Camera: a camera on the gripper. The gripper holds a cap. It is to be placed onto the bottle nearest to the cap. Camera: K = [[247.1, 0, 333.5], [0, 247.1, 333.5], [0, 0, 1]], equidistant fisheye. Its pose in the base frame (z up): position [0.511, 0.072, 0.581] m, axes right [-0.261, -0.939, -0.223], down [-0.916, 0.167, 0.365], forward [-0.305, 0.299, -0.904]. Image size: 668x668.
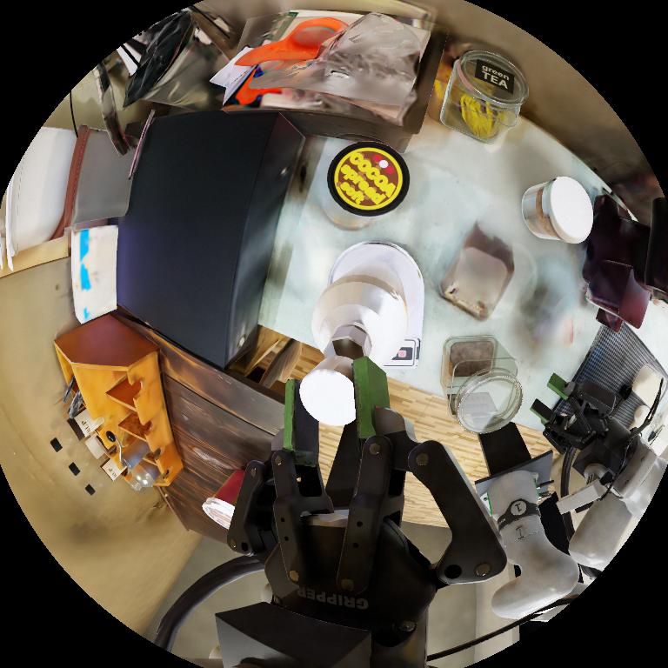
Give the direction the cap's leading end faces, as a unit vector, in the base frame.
[-0.12, -0.11, -0.99]
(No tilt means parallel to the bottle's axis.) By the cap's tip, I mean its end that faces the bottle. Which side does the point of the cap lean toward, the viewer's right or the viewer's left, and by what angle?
The viewer's right, 9°
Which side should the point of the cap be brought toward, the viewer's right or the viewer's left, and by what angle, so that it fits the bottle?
The viewer's left, 9°
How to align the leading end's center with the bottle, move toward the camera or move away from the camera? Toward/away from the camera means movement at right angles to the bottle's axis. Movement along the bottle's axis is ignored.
Toward
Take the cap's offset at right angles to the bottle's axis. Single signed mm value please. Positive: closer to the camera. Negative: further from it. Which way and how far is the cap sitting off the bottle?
-8.3
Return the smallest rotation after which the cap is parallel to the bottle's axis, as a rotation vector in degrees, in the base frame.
[6, -7, 0]
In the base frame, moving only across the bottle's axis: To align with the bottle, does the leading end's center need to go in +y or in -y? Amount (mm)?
-y, 1.6 mm
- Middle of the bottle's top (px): [345, 356]
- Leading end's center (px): [341, 383]
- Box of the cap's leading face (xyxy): [314, 355, 369, 407]
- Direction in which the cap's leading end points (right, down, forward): [0.36, -0.27, 0.89]
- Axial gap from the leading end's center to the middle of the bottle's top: 15.2 mm
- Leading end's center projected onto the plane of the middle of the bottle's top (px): [346, 369]
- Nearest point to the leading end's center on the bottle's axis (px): [340, 369]
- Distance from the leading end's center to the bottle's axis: 9.0 mm
